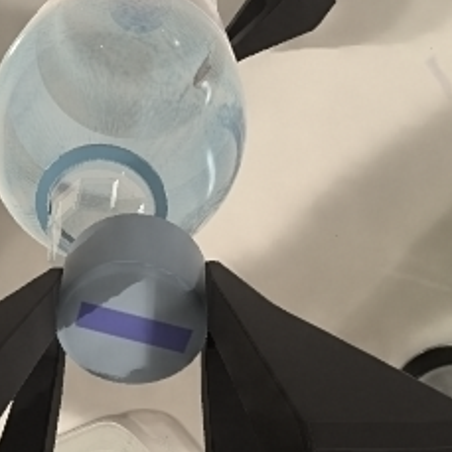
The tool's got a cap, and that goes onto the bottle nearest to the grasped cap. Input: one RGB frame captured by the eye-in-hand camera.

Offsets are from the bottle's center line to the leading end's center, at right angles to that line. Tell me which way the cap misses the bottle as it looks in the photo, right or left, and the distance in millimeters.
Right, 9.4 millimeters

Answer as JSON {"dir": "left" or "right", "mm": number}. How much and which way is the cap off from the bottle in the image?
{"dir": "right", "mm": 9.4}

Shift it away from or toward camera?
Away

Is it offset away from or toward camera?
Toward
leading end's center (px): (135, 277)
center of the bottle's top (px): (93, 247)
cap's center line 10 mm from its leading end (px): (132, 306)
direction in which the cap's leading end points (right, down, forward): [0.04, -0.58, 0.81]
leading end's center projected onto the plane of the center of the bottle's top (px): (138, 233)
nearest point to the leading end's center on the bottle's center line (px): (85, 291)
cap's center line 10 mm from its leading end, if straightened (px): (132, 307)
